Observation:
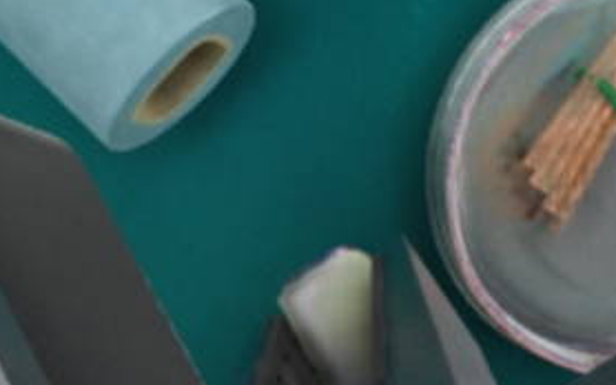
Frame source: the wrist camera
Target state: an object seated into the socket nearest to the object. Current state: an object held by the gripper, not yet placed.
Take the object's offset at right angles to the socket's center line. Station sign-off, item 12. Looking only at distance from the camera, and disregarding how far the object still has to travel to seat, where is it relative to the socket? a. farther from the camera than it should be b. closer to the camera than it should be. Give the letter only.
b

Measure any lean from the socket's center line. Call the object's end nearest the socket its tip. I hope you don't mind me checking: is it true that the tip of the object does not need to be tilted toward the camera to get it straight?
No

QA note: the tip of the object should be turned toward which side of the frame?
Left

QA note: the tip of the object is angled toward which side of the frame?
Right

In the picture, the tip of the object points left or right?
right

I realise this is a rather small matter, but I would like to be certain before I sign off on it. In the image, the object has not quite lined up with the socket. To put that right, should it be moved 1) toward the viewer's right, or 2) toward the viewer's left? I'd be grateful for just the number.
1
